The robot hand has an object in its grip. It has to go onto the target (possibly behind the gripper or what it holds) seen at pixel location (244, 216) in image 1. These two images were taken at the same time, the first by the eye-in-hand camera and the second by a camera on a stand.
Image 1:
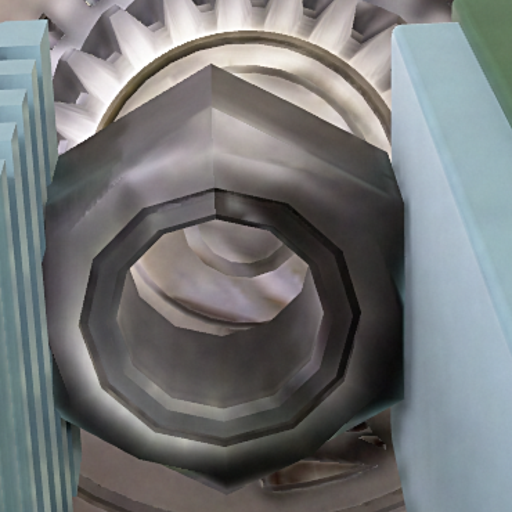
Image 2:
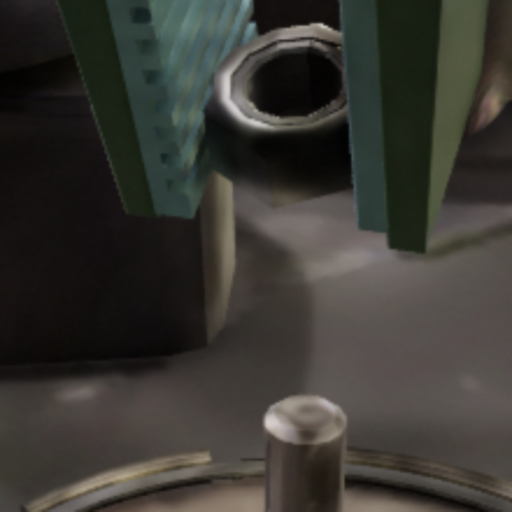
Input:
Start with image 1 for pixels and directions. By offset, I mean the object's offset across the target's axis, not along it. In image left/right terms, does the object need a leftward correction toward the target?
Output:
No

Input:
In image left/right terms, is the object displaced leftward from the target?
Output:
Yes

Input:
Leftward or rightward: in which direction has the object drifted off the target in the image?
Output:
Leftward

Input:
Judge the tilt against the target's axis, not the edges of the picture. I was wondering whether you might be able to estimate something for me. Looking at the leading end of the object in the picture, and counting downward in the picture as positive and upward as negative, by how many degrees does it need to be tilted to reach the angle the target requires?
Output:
+18°
